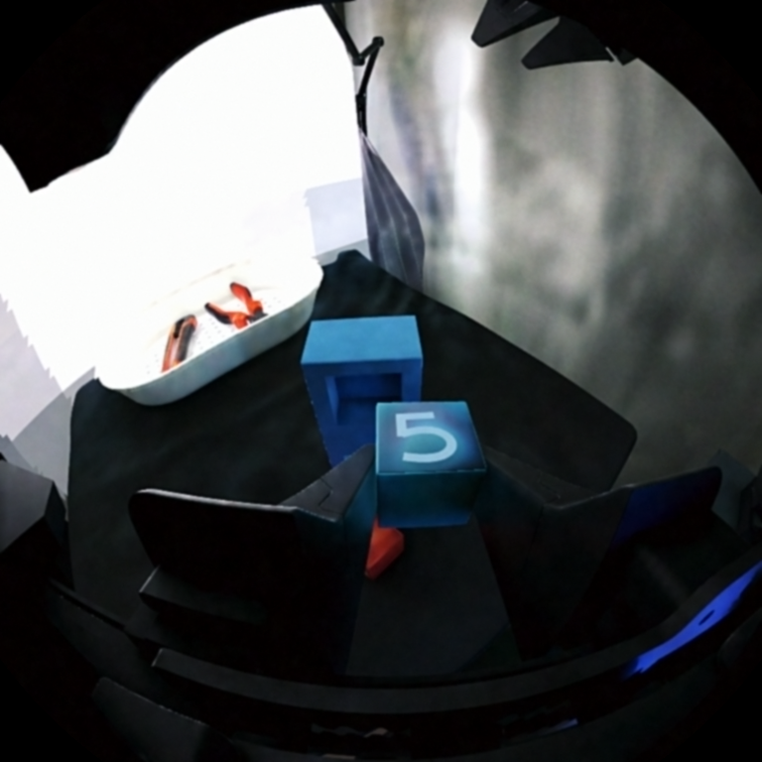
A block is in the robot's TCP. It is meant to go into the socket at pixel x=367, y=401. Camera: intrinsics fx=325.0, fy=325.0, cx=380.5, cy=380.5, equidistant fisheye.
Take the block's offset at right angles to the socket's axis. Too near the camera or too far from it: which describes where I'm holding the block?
Too near the camera.

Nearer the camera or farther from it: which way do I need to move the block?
Farther from it.

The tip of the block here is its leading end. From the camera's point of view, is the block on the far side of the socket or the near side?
The near side

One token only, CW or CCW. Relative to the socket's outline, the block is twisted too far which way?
CW

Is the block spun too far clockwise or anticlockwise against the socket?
clockwise

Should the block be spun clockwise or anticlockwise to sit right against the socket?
anticlockwise

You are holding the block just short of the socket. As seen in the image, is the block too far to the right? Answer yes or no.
Yes

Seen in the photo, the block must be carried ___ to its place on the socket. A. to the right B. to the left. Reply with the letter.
B

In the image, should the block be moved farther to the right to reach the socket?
No

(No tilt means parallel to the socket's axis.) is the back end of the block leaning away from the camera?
no
